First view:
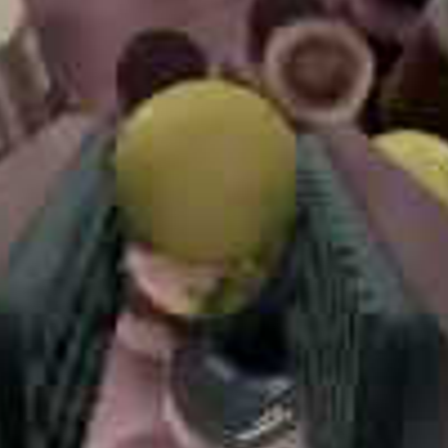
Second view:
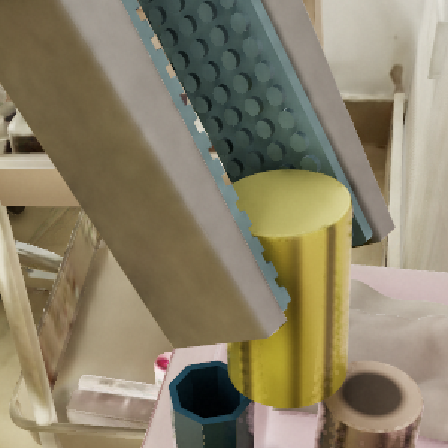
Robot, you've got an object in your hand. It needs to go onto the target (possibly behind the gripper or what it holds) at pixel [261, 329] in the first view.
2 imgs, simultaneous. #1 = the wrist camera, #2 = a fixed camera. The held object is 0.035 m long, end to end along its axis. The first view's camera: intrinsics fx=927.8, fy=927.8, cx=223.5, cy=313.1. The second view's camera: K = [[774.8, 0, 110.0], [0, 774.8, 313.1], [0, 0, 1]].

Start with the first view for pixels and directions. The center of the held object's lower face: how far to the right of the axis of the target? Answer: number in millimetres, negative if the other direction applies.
-10.9
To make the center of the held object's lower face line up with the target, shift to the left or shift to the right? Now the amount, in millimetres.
right, 10.9 mm
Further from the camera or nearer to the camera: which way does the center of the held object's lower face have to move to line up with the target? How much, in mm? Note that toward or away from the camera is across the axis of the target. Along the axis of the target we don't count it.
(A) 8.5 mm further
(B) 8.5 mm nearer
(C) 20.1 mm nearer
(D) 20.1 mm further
B
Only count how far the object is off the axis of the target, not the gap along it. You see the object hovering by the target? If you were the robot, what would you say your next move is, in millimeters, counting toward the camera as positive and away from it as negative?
+8.5 mm
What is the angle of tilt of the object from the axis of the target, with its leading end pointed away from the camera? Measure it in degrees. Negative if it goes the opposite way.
5
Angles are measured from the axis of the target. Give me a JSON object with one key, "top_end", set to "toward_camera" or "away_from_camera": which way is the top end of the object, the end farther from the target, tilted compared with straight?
{"top_end": "toward_camera"}
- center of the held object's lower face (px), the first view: [203, 246]
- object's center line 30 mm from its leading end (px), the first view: [206, 184]
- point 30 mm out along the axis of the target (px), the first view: [285, 270]
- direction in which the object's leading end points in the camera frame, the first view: [-0.04, 0.16, 0.99]
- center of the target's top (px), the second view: [210, 391]
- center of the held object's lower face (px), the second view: [286, 368]
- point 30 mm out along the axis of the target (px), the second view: [206, 266]
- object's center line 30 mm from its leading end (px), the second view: [283, 227]
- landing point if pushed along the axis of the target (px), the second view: [285, 389]
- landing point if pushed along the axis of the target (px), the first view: [202, 259]
